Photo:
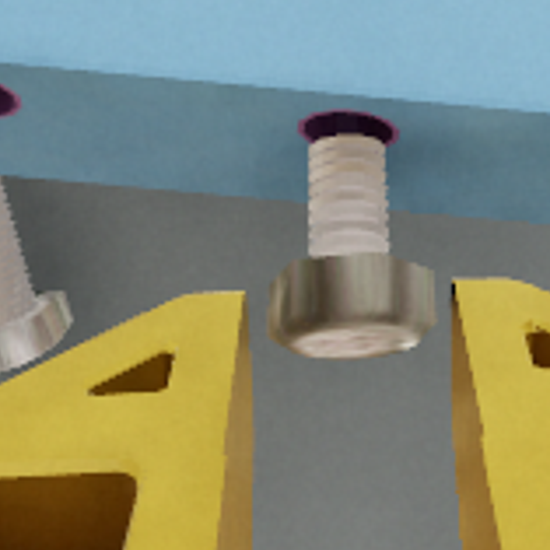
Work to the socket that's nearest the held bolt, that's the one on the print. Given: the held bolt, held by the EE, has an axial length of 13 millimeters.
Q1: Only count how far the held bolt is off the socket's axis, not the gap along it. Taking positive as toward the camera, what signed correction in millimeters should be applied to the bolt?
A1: +2.5 mm
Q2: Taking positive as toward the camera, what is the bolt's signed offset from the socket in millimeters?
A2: -2.5 mm
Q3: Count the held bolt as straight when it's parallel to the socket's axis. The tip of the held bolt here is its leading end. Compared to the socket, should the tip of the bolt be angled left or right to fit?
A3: Right.
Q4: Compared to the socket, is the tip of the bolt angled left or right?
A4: Left.
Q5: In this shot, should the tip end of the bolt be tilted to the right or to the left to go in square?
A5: It should be tilted to the right.
